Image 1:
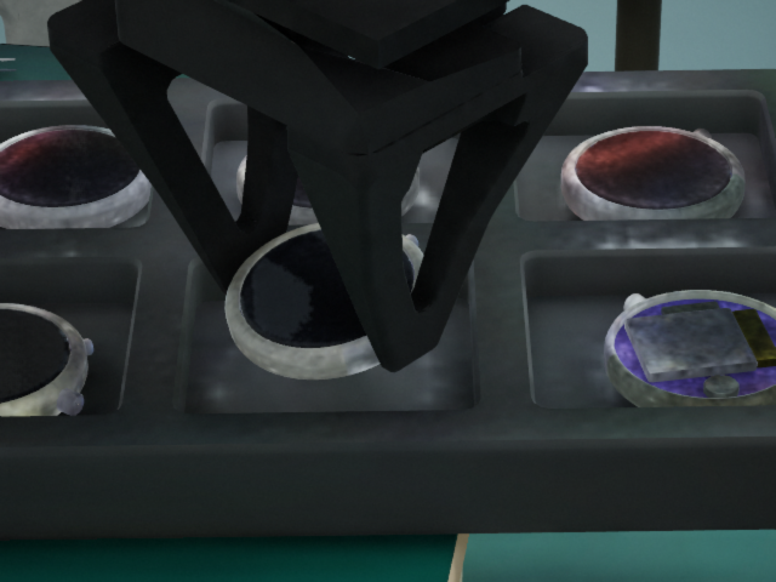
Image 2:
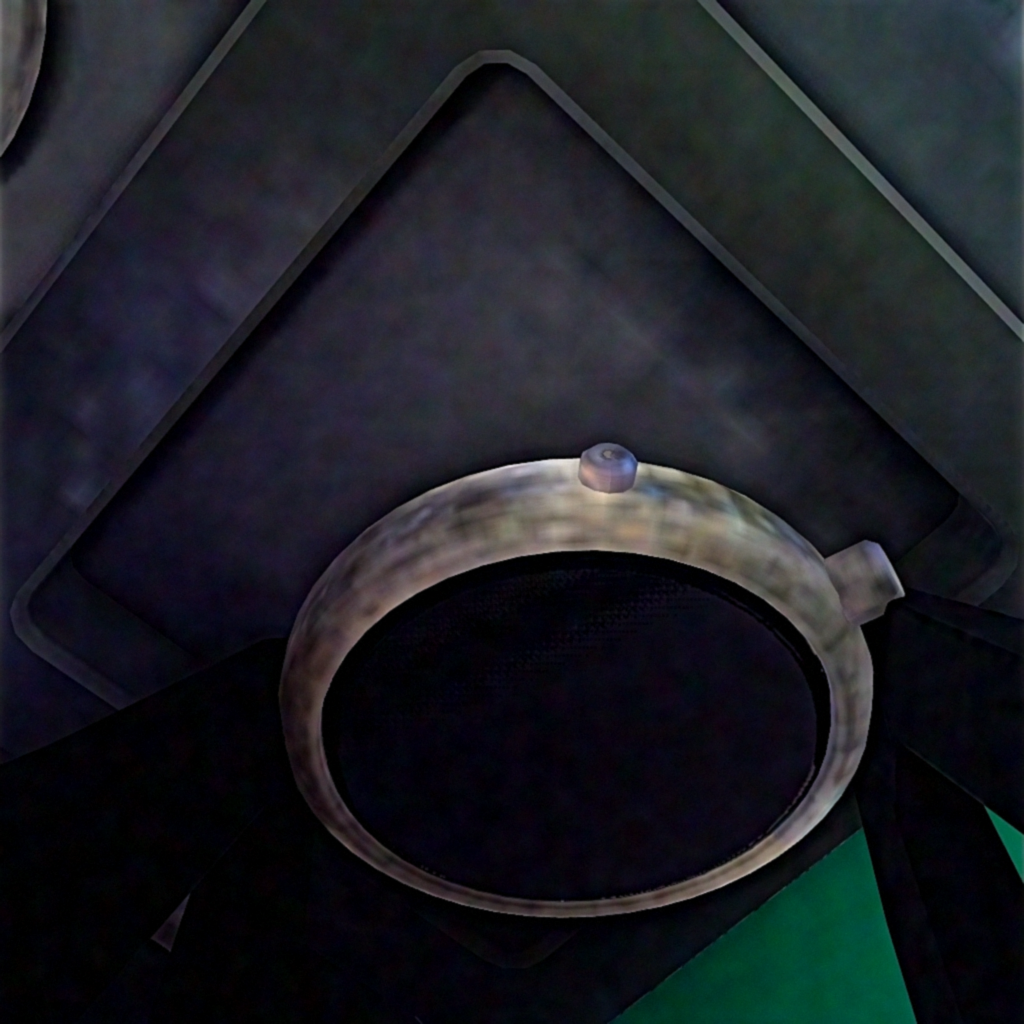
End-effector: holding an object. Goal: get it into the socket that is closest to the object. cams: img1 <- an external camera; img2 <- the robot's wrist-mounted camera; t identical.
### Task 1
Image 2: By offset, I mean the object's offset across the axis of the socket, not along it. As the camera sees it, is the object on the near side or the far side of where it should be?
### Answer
the far side
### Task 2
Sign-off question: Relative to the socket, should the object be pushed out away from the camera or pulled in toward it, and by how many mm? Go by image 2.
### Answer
In toward the camera, 3.4 mm
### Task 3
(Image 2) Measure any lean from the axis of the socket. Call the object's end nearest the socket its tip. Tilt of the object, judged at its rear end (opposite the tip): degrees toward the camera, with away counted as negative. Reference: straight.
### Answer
-12°
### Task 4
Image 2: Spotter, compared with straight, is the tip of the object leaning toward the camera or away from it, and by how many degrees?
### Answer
Toward the camera, 12°
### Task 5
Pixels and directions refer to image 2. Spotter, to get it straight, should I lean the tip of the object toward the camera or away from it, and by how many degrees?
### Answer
Away from the camera, 12°
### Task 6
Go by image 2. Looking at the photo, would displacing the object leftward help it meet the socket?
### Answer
Yes
